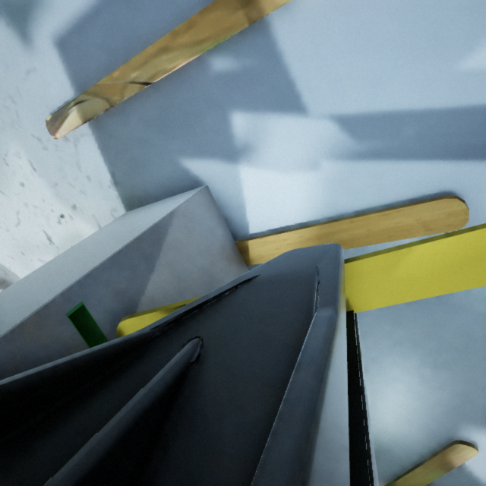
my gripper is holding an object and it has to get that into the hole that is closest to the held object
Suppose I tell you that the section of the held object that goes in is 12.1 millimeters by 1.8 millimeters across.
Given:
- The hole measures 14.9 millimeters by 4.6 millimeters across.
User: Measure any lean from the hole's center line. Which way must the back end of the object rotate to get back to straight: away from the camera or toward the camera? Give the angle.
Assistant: Toward the camera, 22°
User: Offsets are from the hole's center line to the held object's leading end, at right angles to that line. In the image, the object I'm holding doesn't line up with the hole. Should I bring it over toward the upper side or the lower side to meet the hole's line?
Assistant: upper
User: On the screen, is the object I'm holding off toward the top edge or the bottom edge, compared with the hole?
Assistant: bottom
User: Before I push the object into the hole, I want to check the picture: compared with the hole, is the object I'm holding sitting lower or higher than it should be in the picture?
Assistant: lower
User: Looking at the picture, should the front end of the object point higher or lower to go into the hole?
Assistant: higher
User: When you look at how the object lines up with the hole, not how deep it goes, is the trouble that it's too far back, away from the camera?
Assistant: Yes
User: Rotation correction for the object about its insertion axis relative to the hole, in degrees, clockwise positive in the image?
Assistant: +3
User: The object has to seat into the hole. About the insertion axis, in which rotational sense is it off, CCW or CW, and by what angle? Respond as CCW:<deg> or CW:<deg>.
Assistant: CCW:3
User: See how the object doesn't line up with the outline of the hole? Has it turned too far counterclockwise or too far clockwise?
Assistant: counterclockwise
